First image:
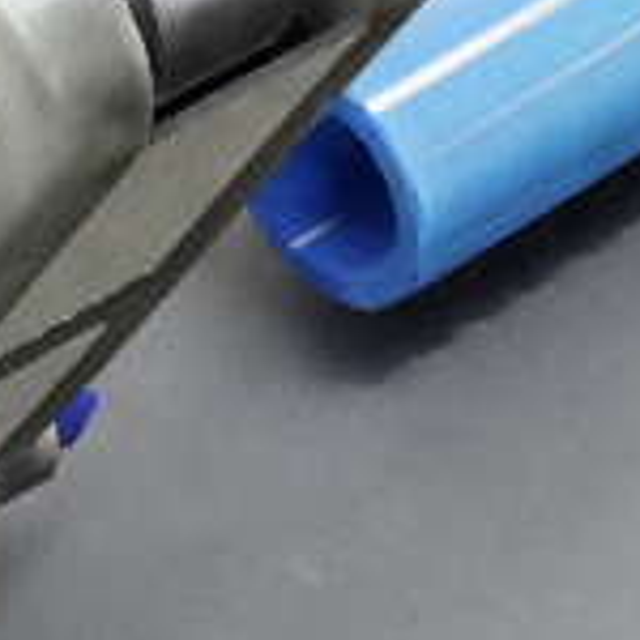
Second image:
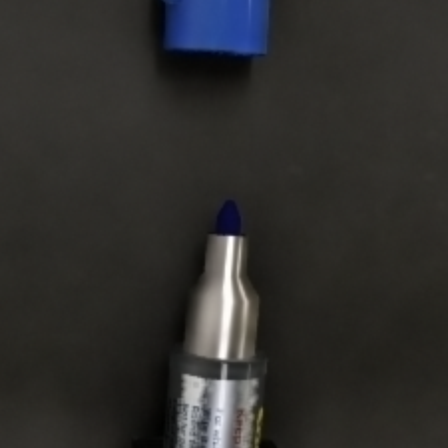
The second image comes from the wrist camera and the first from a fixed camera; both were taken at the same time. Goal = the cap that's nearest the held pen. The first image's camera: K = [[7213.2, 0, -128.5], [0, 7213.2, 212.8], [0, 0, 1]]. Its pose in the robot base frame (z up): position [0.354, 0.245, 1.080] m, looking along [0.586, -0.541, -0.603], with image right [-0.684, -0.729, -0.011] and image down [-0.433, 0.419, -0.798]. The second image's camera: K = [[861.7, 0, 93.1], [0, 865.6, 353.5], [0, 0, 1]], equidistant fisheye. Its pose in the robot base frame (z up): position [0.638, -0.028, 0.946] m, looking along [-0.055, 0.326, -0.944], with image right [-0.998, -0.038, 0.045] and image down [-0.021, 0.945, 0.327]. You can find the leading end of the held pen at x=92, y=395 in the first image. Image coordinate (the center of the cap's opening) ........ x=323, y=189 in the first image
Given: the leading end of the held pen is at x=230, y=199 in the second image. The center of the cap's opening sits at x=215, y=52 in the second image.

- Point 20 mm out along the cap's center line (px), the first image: x=105, y=320
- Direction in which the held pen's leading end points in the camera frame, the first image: [0.74, -0.33, 0.59]
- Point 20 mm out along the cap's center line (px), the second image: x=208, y=167
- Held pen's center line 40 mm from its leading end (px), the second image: x=213, y=417
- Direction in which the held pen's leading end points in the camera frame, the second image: [0.05, -0.97, -0.23]
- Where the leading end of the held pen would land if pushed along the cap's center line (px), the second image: x=239, y=54
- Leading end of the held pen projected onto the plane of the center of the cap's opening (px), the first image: x=372, y=226
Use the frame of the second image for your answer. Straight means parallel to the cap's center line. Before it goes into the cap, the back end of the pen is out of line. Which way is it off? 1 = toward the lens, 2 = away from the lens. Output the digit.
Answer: 1
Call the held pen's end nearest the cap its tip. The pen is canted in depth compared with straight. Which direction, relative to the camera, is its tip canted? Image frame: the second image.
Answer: Away from the camera
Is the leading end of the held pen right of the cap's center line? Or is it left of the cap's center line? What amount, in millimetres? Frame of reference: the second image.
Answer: Right, 4.2 mm
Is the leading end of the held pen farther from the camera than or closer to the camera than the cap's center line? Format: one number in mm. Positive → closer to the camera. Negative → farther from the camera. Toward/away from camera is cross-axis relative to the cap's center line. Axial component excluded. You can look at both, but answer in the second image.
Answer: -1.5
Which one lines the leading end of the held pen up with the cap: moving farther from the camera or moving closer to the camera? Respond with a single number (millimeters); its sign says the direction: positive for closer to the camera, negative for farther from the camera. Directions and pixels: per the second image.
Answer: 1.5
